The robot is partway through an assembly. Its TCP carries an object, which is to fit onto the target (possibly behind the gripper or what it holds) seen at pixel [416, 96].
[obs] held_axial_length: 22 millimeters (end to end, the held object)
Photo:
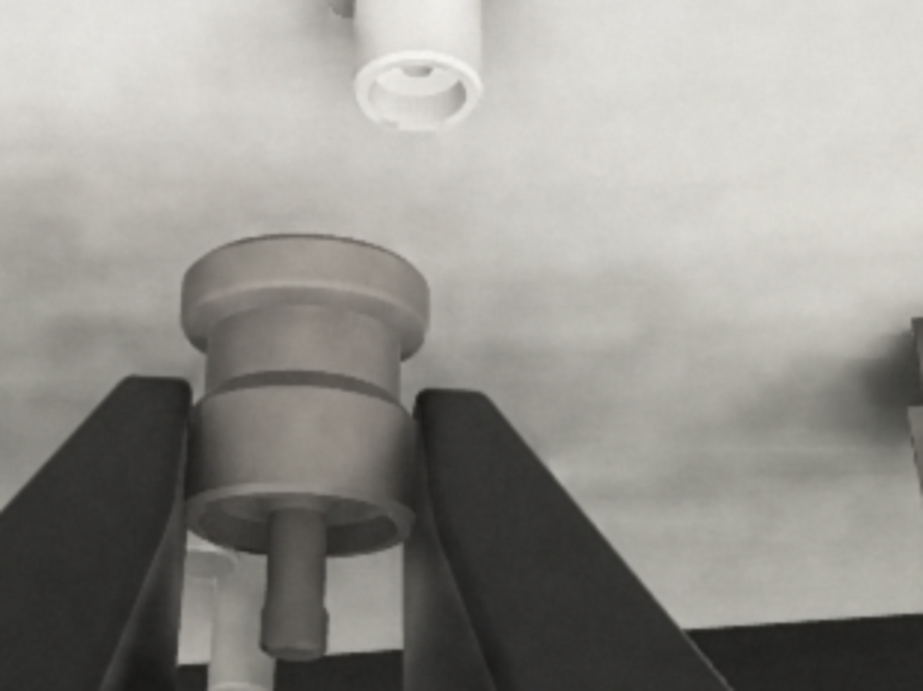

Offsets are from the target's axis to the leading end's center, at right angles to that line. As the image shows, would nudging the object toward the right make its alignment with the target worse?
No
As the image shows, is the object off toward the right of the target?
No
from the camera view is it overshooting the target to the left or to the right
to the left
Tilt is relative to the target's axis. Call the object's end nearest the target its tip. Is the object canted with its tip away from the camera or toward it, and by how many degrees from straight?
Tip toward the camera, 7°
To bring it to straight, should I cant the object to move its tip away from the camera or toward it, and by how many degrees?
Tip away from the camera, 7°
